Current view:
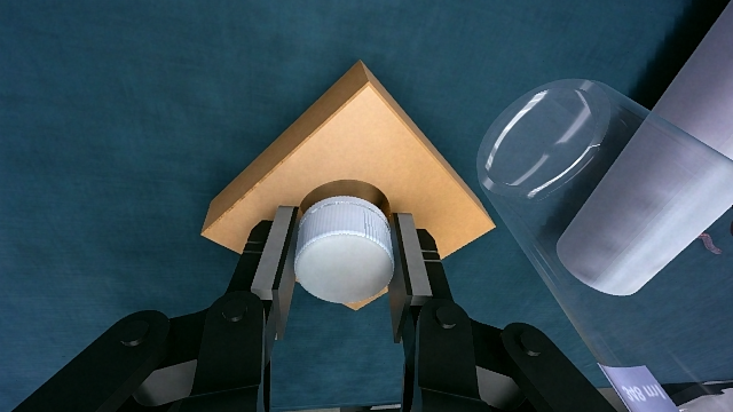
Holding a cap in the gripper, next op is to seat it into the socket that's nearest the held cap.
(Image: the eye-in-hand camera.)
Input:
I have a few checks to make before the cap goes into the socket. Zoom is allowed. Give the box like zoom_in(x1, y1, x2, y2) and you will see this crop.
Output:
zoom_in(270, 140, 430, 300)
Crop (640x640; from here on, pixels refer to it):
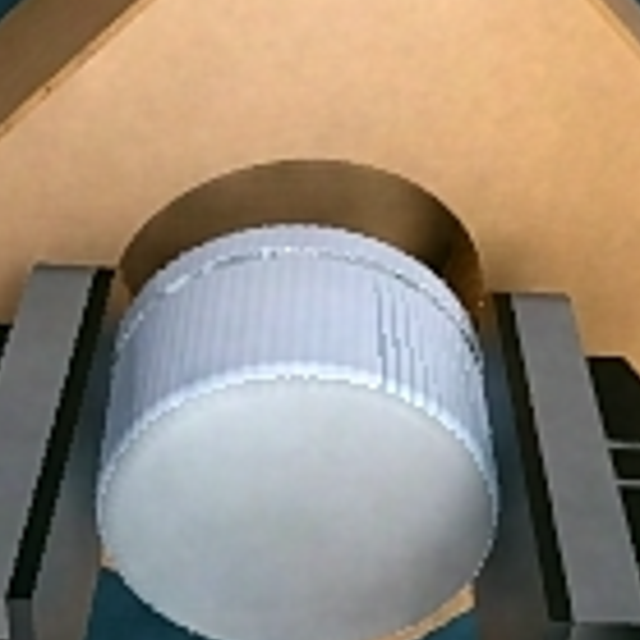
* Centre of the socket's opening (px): (298, 308)
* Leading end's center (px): (298, 376)
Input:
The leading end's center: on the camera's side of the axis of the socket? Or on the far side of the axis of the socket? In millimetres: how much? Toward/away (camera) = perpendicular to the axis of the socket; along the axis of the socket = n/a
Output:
Far side, 2.2 mm
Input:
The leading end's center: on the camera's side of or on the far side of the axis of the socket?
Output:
Far side
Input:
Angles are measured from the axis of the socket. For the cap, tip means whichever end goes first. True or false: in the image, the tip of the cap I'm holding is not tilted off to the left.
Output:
True
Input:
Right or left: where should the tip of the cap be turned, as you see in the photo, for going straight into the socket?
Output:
left
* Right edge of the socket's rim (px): (483, 283)
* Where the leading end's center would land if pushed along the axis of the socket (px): (292, 326)
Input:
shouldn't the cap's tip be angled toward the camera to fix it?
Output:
yes
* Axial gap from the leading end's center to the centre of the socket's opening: 6.3 mm
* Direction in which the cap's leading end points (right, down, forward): [-0.03, -0.56, 0.83]
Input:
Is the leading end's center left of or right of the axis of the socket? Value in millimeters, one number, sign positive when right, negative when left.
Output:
-0.8
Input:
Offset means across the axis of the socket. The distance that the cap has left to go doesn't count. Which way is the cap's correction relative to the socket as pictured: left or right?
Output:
Right
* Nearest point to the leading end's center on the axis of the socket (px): (305, 357)
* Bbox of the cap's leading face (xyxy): [113, 223, 480, 506]
